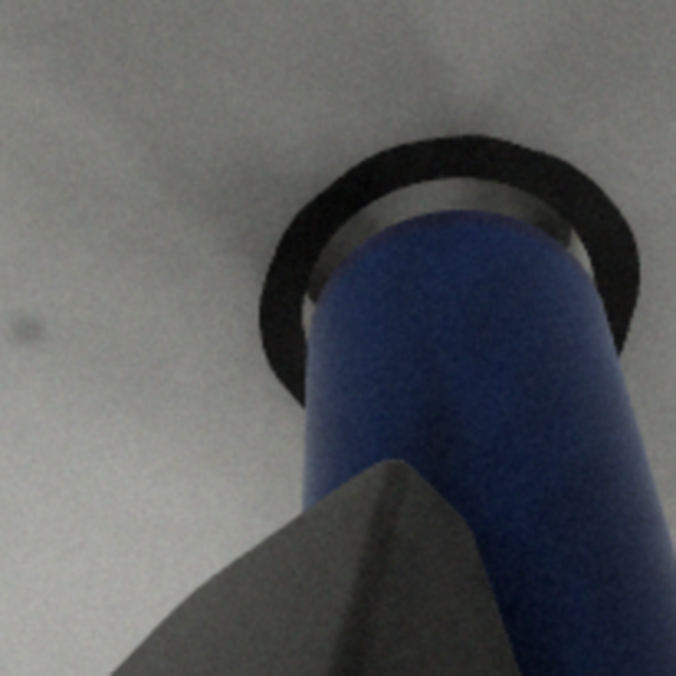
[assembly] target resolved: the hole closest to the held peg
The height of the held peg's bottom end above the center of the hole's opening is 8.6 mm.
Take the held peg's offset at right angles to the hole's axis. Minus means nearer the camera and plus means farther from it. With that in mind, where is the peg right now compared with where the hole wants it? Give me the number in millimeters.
-3.2 mm
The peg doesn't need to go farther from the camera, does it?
Yes, it does.
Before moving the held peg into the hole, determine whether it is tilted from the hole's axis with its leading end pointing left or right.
right
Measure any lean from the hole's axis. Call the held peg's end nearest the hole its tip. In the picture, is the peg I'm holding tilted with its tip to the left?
No
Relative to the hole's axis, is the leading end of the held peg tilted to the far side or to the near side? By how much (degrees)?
7 degrees to the far side
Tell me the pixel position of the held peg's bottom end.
x=458, y=347
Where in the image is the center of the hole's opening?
x=451, y=311
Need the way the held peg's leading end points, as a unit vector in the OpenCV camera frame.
[-0.08, -0.55, 0.83]
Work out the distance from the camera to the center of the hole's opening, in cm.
10.3 cm
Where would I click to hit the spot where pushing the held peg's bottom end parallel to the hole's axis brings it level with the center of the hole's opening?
x=438, y=265
